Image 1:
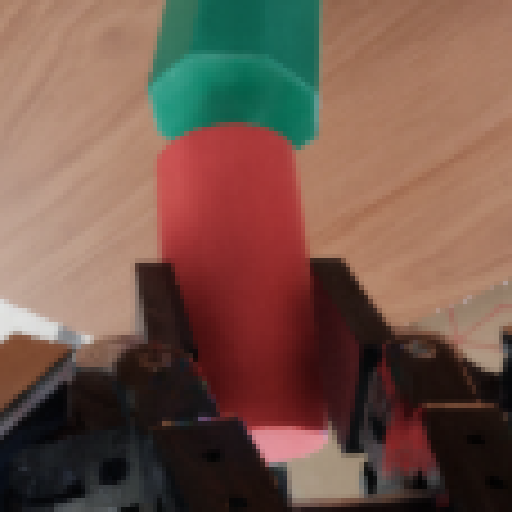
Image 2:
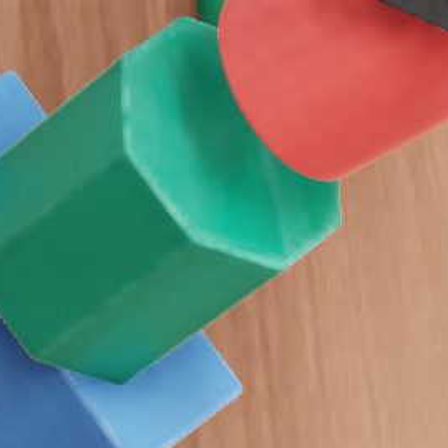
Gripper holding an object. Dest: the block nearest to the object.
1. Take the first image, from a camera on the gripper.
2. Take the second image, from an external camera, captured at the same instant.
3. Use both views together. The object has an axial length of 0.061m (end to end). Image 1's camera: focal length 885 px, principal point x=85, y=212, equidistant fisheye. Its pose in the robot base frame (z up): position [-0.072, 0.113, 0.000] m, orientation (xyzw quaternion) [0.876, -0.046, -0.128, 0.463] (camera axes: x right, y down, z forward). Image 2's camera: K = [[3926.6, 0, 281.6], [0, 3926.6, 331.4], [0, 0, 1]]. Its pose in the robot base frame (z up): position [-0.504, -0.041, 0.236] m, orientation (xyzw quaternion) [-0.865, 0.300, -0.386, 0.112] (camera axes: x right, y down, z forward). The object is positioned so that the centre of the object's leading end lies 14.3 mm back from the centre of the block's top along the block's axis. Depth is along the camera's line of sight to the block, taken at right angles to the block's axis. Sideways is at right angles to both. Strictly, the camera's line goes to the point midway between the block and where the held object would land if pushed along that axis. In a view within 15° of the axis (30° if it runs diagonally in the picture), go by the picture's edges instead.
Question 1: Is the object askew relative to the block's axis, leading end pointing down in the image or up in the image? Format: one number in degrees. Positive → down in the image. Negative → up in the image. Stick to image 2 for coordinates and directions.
-7

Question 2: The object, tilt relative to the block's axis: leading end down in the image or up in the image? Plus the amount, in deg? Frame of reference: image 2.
up, 7 degrees

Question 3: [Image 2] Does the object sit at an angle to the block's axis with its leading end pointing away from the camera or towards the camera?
towards

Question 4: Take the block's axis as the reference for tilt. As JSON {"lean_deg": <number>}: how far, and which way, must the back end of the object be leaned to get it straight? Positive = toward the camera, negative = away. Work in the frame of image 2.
{"lean_deg": 9}
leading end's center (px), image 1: x=225, y=161
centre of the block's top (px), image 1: x=233, y=114
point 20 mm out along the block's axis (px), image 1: x=226, y=188
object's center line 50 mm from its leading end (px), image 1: x=244, y=393
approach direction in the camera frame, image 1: [0.18, -0.82, 0.54]
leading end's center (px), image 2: x=288, y=84
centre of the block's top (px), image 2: x=235, y=139
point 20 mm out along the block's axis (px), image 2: x=322, y=72
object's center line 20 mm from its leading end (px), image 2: x=399, y=21
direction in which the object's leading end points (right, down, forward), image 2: [-0.75, 0.39, 0.54]
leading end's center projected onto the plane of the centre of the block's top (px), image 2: x=226, y=132
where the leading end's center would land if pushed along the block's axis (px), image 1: x=231, y=110
